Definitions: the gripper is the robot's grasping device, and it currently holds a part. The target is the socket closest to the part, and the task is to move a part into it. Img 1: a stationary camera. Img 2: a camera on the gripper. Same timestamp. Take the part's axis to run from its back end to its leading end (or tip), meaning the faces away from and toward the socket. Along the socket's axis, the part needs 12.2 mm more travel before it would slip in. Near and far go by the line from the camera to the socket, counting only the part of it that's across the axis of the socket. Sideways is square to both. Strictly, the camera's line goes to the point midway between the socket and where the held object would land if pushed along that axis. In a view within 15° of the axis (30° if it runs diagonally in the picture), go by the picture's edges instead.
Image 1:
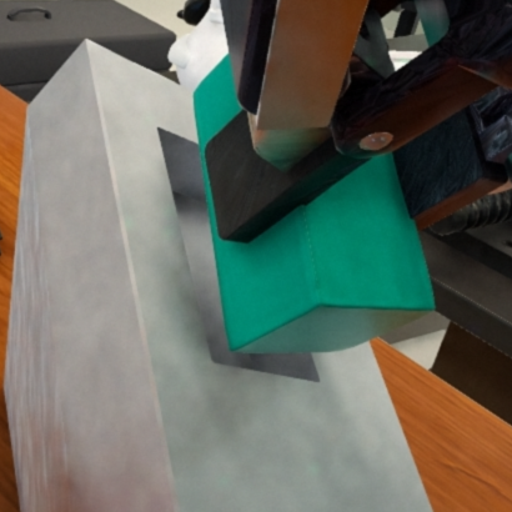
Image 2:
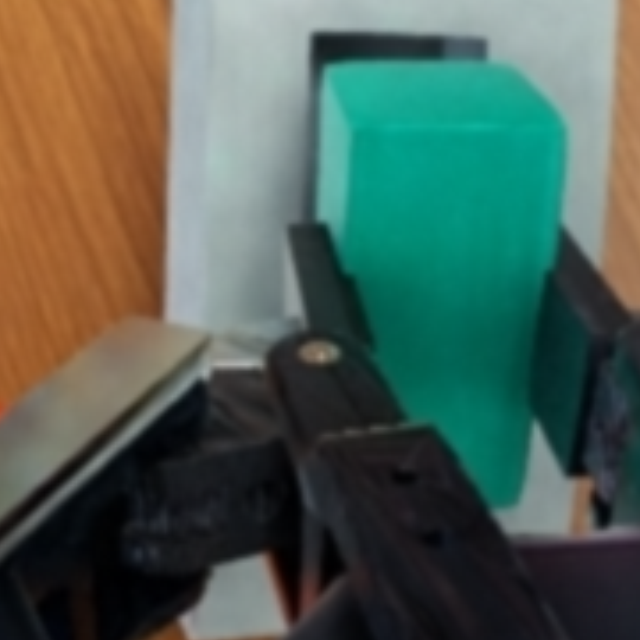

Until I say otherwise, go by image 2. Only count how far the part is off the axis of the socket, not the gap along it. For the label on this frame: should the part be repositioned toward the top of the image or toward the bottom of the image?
Top

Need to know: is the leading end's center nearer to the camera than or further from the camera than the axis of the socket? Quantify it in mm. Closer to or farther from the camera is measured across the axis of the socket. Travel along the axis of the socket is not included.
2.1 mm nearer

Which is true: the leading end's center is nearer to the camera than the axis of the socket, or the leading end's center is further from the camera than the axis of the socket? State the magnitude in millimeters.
2.1 mm nearer

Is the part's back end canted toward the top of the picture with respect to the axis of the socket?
no

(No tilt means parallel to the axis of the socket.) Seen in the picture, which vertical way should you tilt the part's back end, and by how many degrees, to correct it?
Up, 17°

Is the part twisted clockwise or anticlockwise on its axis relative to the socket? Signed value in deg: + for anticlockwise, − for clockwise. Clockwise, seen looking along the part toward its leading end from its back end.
+4

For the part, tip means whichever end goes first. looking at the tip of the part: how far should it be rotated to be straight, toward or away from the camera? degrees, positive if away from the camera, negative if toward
-6°

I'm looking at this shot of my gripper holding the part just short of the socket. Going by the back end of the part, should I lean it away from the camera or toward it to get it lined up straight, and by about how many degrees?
Away from the camera, 6°
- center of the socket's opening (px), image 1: (234, 248)
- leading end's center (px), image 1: (263, 219)
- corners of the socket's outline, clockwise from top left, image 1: (154, 125), (250, 166), (320, 382), (212, 362)
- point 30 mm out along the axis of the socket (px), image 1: (329, 170)
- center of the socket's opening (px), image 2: (392, 225)
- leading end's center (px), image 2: (406, 246)
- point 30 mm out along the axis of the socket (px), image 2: (475, 261)
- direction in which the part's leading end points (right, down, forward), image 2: [-0.01, -0.37, 0.93]
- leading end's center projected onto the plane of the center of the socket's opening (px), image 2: (376, 232)
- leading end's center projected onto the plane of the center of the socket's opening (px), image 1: (226, 249)

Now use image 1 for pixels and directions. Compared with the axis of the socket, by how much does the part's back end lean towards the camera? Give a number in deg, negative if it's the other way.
+18

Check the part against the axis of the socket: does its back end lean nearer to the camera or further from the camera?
nearer
